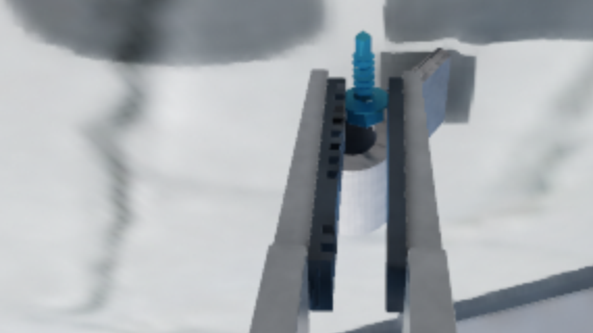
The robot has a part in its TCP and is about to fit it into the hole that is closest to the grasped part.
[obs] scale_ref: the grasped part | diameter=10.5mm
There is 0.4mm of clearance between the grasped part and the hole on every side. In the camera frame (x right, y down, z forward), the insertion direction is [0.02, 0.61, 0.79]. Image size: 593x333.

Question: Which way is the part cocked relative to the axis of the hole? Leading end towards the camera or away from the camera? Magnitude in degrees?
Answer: 17° towards
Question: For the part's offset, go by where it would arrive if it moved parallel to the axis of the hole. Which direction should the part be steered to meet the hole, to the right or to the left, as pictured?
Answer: It should be steered to the left.
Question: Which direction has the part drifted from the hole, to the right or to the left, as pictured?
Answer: It has drifted to the right.
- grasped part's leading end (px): [364, 117]
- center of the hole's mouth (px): [351, 134]
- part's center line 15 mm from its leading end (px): [363, 55]
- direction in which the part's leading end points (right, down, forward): [0.02, 0.81, 0.58]
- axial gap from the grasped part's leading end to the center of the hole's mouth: 6.3 mm
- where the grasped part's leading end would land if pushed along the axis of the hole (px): [364, 136]
